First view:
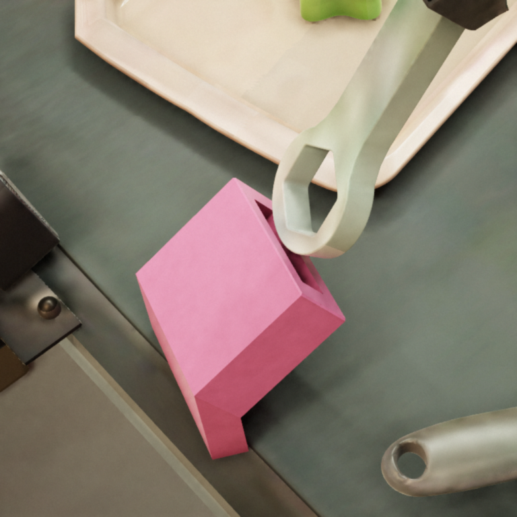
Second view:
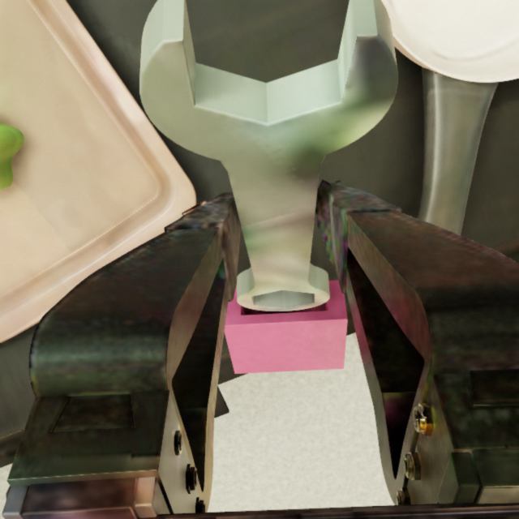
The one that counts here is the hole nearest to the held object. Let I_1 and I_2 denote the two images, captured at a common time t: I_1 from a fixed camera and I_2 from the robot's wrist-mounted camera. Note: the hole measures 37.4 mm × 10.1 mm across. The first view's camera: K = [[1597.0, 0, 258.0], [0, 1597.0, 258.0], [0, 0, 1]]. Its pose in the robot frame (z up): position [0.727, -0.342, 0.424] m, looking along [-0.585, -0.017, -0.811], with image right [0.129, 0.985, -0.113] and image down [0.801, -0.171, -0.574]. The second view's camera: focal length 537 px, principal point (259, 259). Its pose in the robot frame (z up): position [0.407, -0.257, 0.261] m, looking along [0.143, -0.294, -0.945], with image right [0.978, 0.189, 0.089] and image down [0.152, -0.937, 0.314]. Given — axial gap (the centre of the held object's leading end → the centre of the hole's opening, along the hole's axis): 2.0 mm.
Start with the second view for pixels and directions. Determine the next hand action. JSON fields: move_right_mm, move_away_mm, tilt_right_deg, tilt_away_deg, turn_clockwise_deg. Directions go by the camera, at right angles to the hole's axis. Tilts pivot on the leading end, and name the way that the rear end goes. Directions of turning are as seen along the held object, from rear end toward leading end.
{"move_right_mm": 0.0, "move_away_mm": 0.1, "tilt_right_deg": 0, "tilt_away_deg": 20, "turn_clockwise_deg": 0}
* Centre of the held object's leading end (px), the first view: (292, 240)
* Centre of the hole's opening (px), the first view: (287, 245)
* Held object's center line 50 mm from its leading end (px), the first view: (376, 105)
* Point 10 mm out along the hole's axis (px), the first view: (312, 222)
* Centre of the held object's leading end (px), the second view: (283, 300)
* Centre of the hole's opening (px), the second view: (283, 303)
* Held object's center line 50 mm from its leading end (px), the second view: (281, 263)
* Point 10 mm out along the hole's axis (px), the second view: (282, 289)
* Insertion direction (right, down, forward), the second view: [0.08, 0.63, 0.77]
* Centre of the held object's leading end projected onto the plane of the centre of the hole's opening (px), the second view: (283, 303)
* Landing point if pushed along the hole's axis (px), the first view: (287, 245)

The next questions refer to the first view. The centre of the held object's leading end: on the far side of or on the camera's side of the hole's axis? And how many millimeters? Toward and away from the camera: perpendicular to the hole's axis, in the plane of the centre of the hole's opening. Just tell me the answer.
Camera's side, 0.1 mm

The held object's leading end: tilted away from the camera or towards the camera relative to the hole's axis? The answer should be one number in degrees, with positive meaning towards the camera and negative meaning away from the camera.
-15

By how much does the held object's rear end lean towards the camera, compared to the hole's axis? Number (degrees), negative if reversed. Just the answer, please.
15
